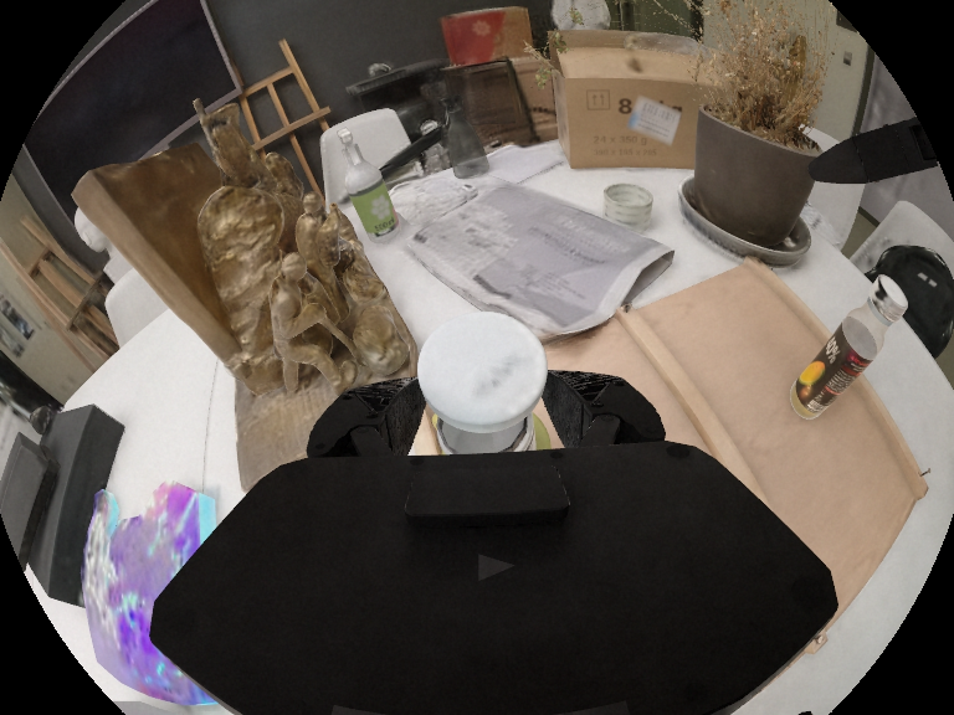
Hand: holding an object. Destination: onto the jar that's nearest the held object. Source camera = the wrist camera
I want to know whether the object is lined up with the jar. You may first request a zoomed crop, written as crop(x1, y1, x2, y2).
crop(380, 240, 620, 480)
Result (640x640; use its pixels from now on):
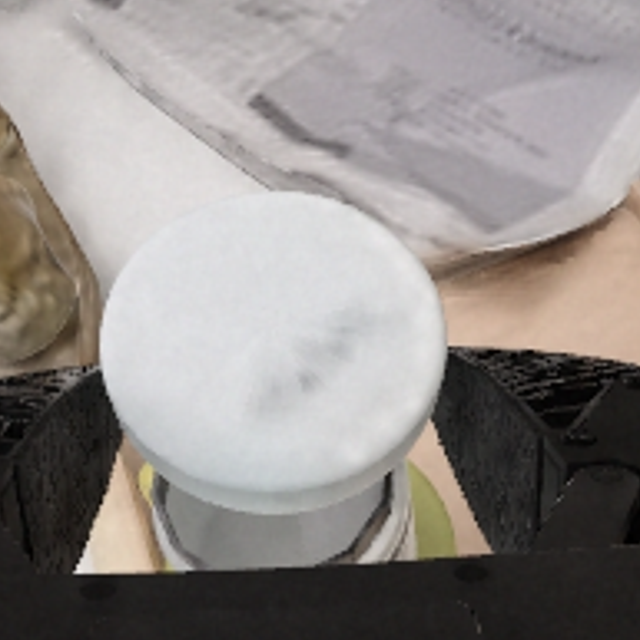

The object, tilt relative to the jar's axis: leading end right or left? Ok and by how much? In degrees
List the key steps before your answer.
Leading end at (274, 355)
10 mm back along its center line: (272, 327)
If it were straight, that would be at (263, 323)
The difference has a component of 7.1 px right
At about 5.94 px/mm, that's 7.1 / 5.94 = 1.2 mm
Its rear end leans asin(1.2 / 10) = 7° that way, so its leading end points left
Final answer: Left, 7°

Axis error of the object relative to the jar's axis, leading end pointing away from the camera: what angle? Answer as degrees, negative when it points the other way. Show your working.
If it were straight, the object would be seen about 35° from end-on
It's seen about 28° from end-on
Its rear end leans 35 - 28 = 7° closer to the camera, so its leading end points farther from the camera
Final answer: 7

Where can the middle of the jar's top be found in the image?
(269, 469)

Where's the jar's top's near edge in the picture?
(308, 578)

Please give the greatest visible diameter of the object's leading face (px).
333 px

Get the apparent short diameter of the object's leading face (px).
292 px

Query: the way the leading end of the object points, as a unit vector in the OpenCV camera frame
[0.04, 0.51, 0.86]

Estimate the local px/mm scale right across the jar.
4.7

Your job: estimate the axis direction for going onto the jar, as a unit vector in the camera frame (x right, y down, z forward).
[0.19, 0.58, 0.79]

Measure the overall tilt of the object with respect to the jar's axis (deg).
10°
